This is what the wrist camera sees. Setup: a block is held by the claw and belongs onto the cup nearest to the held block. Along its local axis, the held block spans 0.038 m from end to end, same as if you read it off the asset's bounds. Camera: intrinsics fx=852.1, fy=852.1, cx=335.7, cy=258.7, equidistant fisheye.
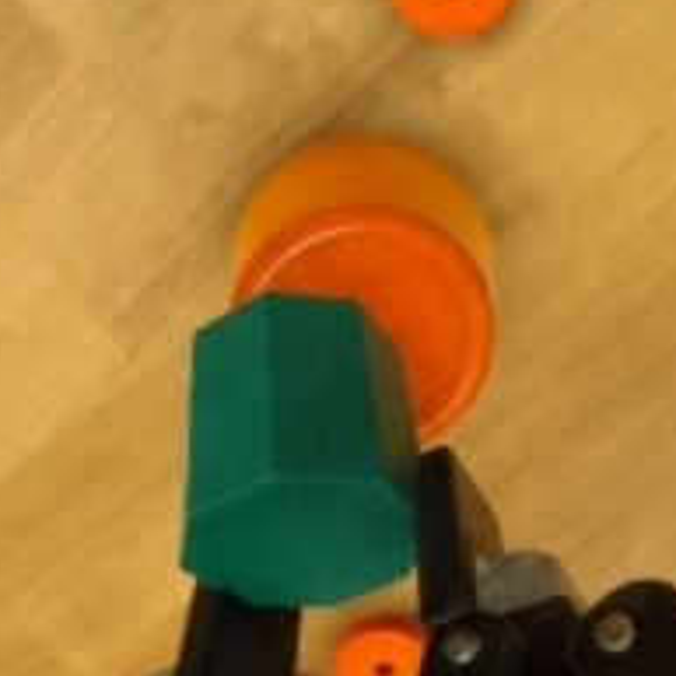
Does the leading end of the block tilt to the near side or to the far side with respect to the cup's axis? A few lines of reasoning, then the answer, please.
Leading end at (292, 369)
30 mm back along its center line: (302, 507)
If it were straight, that would be at (275, 434)
The difference has a component of 78.7 px to the far side
At about 5.85 px/mm, that's 78.7 / 5.85 = 13.5 mm
Its tail end leans asin(13.5 / 30) = 27° that way, so its leading end points to the near side
Final answer: near side

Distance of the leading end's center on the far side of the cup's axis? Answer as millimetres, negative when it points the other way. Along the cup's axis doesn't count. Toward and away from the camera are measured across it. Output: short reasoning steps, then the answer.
Leading end at (292, 369), cup at (361, 344)
Gap along the axis ≈ 22.9 mm
Pushed straight on, it lands at (301, 334)
Its miss has a component of 1.4 px to the near side
Scale that way ≈ 4.63 px/mm
Offset = 1.4 / 4.63 = 0.3 mm
Final answer: -0.3

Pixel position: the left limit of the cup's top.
(236, 326)

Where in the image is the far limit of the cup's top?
(343, 458)

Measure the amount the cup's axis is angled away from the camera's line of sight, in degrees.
17°

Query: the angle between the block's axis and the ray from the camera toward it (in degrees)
47°

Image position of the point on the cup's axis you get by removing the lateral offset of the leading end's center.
(360, 381)
